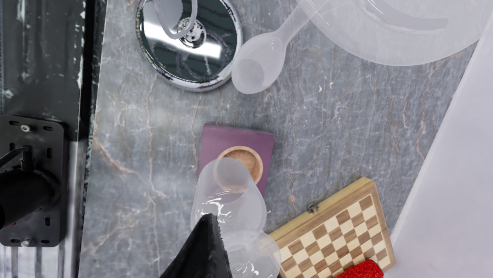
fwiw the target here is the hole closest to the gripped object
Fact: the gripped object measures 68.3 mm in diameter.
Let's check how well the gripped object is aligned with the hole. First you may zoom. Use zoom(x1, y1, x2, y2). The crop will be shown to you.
zoom(130, 98, 310, 278)
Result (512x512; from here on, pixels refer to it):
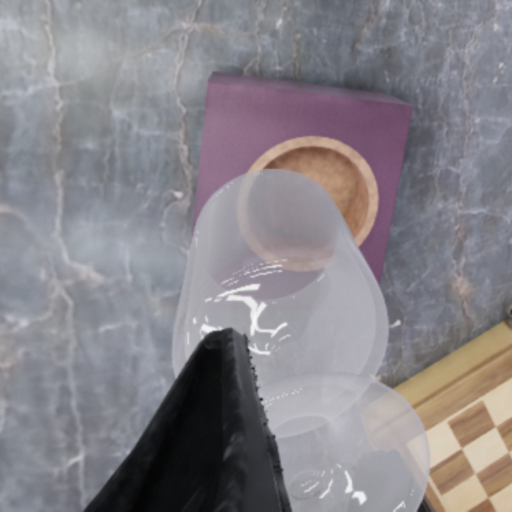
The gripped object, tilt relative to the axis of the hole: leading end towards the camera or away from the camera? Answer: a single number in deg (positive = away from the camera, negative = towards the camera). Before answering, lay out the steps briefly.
Leading end at (270, 238)
50 mm back along its center line: (280, 307)
If it were straight, that would be at (279, 305)
The difference has a component of 2.4 px away from the camera
At about 2.5 px/mm, that's 2.4 / 2.5 = 1.0 mm
Its rear end leans asin(1.0 / 50) = 1° that way, so its leading end points towards the camera
Answer: -1
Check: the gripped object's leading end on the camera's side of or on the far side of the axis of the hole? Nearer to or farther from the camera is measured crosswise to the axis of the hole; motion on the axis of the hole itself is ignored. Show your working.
Leading end at (270, 238), hole at (309, 205)
Gap along the axis ≈ 40.1 mm
Pushed straight in, it lands at (265, 203)
Its miss has a component of 14.3 px towards the camera
Scale that way ≈ 1.67 px/mm
Offset = 14.3 / 1.67 = 8.6 mm
Answer: Camera's side
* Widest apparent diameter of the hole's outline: 125 px
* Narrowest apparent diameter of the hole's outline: 113 px
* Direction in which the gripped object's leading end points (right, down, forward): [-0.21, -0.22, 0.95]
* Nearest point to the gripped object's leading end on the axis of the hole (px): (322, 239)
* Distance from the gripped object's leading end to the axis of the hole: 24.9 mm
